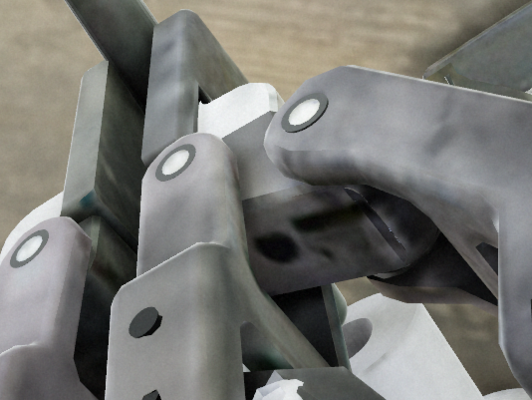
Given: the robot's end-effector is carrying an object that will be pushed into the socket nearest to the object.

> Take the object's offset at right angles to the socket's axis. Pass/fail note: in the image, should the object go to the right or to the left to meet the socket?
To the right

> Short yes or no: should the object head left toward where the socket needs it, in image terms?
No

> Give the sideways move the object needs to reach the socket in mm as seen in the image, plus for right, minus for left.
+0.8 mm

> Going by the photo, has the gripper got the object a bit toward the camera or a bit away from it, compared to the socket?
A bit away from the camera, 2.4 mm.

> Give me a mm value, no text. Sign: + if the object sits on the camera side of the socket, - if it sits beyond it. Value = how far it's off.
-2.4

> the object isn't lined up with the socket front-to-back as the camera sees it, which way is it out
back, away from the camera
